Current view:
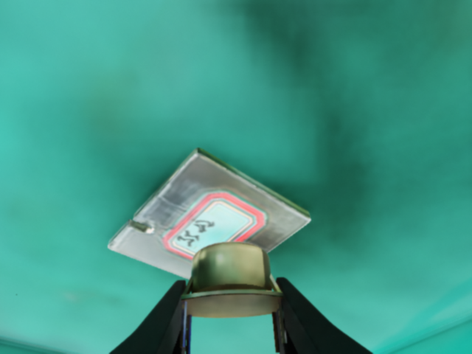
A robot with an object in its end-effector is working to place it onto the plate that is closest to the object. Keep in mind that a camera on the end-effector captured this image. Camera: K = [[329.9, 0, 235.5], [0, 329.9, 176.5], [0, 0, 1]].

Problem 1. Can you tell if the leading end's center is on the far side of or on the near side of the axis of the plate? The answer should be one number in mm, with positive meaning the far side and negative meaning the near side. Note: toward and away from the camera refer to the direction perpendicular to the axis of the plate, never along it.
-0.8

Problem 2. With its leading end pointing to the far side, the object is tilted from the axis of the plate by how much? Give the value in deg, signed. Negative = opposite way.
-13

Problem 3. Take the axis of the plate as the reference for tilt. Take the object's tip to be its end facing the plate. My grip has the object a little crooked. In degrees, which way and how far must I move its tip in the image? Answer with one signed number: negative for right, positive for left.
-2°

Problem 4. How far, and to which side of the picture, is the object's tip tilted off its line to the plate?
2° to the left
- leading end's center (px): (230, 254)
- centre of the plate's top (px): (205, 235)
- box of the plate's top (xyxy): [105, 148, 314, 291]
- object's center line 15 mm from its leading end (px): (231, 299)
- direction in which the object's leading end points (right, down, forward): [-0.04, -0.81, 0.59]
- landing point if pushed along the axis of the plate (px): (230, 234)
